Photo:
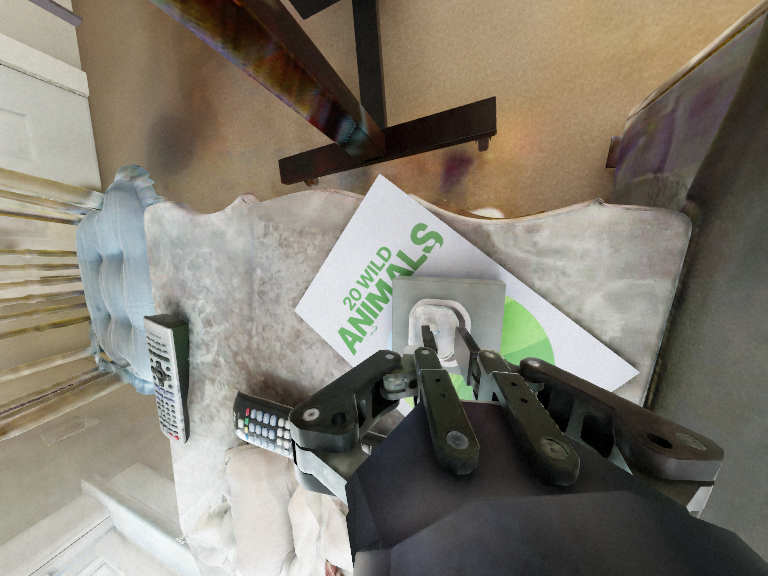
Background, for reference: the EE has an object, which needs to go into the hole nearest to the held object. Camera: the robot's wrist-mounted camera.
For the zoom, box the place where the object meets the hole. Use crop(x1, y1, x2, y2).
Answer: crop(370, 280, 480, 390)
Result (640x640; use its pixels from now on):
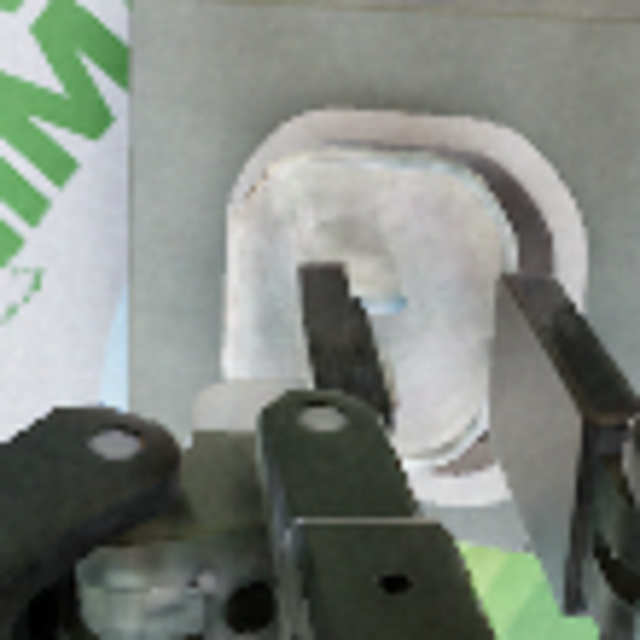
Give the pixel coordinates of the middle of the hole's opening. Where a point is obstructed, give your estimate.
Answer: [396, 308]
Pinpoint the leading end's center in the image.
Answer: [365, 304]
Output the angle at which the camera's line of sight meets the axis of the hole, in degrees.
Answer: 21 deg
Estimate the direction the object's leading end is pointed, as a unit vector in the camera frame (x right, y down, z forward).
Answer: [0.12, -0.19, 0.98]
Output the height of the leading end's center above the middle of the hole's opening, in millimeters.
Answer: 4 mm
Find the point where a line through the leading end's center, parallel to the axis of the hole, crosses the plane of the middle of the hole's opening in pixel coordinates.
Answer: [370, 292]
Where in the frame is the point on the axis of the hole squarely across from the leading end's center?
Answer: [391, 321]
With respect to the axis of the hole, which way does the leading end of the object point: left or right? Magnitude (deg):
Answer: left, 13 deg
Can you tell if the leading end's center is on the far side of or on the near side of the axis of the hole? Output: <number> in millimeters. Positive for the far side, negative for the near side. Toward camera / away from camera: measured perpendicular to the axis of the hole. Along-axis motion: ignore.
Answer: -1
